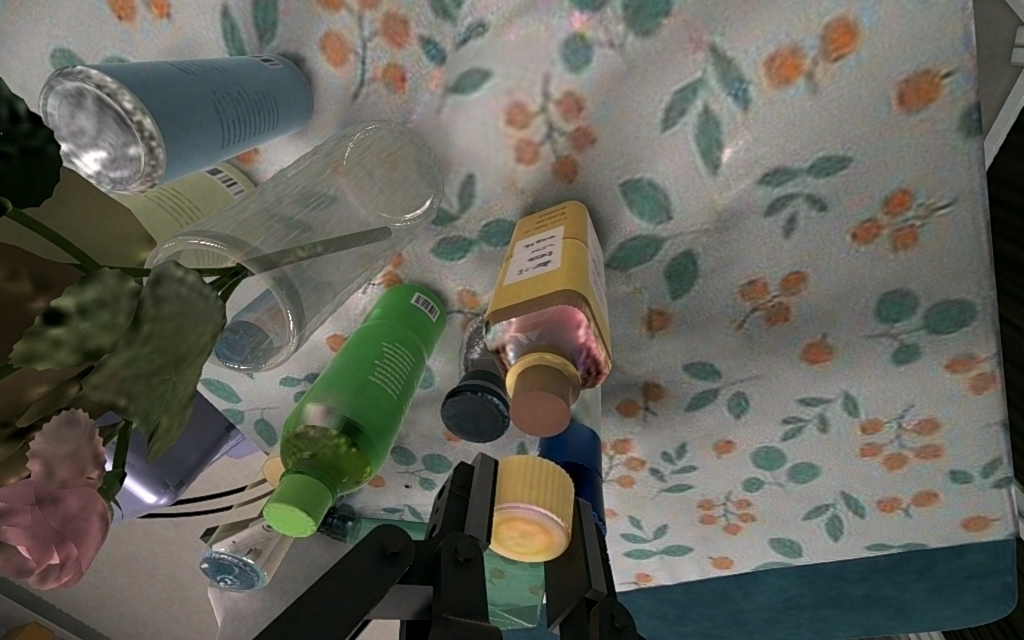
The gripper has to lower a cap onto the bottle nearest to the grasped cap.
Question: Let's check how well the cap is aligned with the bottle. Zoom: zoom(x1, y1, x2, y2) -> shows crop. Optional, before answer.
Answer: zoom(420, 320, 670, 570)
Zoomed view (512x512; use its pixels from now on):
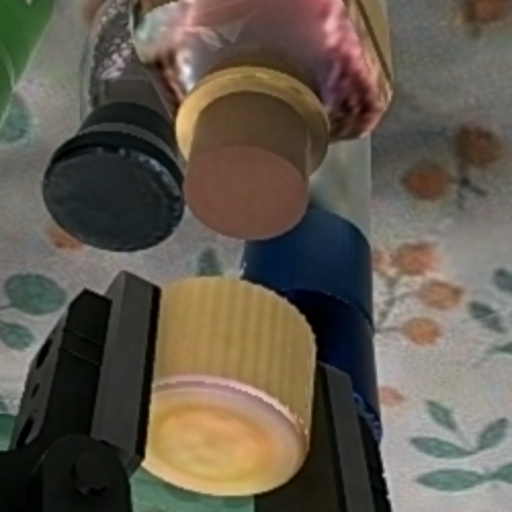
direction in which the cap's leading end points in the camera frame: [0.16, -0.53, 0.83]
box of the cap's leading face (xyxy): [136, 274, 315, 395]

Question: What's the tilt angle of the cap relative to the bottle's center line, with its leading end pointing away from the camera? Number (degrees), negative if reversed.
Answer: 0
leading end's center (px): [225, 338]
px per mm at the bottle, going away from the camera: 3.6

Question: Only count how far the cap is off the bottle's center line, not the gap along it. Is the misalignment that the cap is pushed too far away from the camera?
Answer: No
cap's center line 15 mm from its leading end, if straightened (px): [215, 416]
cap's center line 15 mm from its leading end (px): [213, 416]
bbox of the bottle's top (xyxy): [182, 146, 308, 239]
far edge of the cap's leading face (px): [218, 393]
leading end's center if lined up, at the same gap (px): [225, 350]
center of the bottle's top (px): [245, 194]

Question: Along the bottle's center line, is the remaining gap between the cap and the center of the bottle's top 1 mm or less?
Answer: no

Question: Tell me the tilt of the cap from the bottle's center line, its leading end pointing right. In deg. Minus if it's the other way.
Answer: 1
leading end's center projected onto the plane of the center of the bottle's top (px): [244, 182]
